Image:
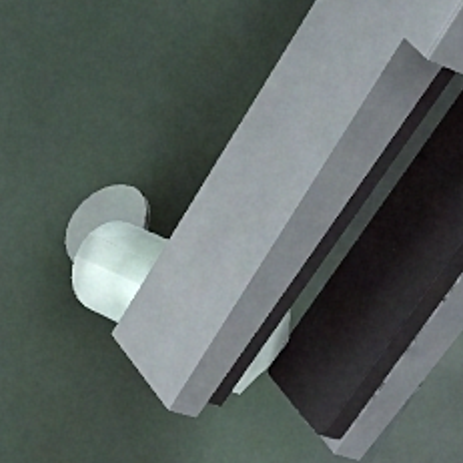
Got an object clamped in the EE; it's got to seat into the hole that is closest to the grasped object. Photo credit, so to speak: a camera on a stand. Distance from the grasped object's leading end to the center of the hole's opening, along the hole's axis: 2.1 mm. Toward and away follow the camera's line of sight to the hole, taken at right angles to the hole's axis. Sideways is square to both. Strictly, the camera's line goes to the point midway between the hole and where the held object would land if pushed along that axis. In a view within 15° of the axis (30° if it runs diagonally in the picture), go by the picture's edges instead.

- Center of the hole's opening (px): (107, 227)
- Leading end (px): (106, 264)
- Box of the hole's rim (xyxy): [65, 184, 149, 269]
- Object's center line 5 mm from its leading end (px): (132, 276)
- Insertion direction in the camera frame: [-0.46, -0.47, 0.75]
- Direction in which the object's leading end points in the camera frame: [-0.56, -0.25, 0.79]
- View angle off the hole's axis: 43°
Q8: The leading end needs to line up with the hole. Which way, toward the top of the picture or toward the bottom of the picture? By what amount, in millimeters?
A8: 3.2 mm up
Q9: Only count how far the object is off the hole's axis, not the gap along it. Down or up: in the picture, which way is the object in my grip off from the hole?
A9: down
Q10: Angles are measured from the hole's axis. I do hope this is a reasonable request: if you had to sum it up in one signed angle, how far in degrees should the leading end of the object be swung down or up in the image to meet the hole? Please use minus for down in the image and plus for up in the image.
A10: +13°
